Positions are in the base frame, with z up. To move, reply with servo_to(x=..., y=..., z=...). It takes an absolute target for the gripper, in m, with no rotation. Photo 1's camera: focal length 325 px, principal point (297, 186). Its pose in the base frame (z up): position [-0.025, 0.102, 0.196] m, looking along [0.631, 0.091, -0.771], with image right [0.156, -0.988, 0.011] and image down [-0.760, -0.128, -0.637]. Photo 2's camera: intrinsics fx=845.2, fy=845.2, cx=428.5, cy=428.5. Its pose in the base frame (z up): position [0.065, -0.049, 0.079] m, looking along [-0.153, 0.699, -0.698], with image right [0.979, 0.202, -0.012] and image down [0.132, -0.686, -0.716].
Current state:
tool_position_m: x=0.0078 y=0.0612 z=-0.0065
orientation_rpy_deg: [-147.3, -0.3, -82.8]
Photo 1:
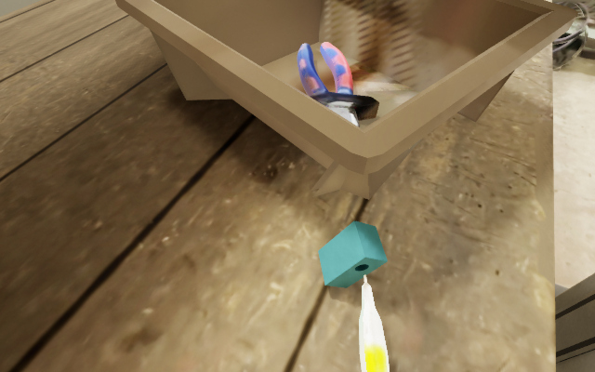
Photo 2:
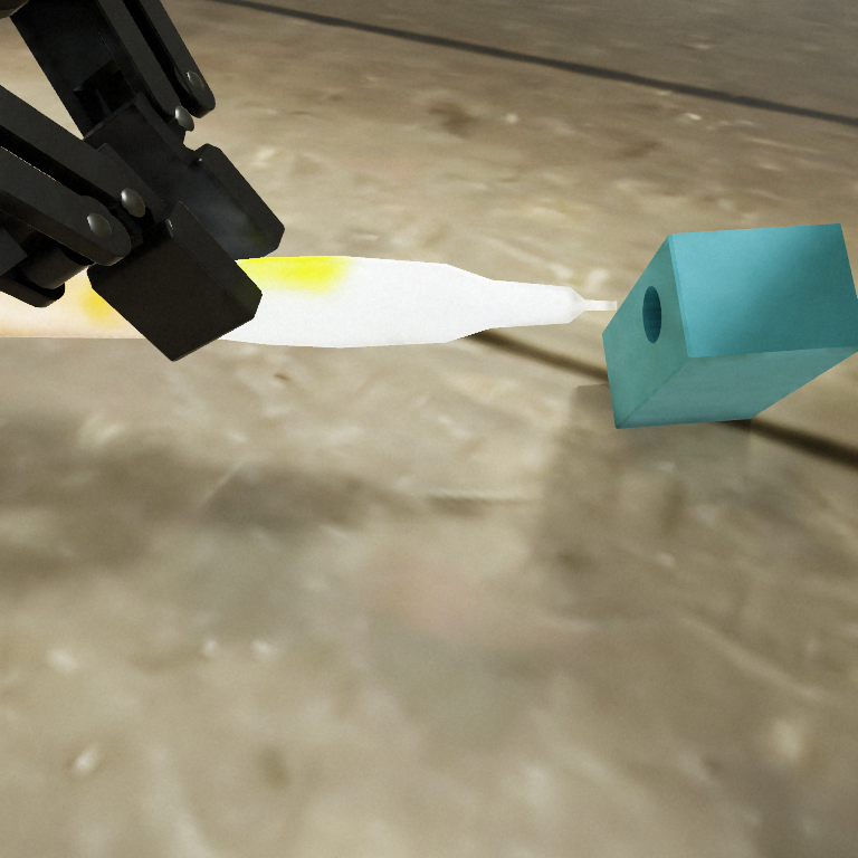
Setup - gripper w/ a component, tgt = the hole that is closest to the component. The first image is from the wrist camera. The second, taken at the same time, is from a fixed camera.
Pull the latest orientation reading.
[-147.3, -0.3, -82.8]
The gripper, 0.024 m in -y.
servo_to(x=0.0078, y=0.0372, z=-0.0065)
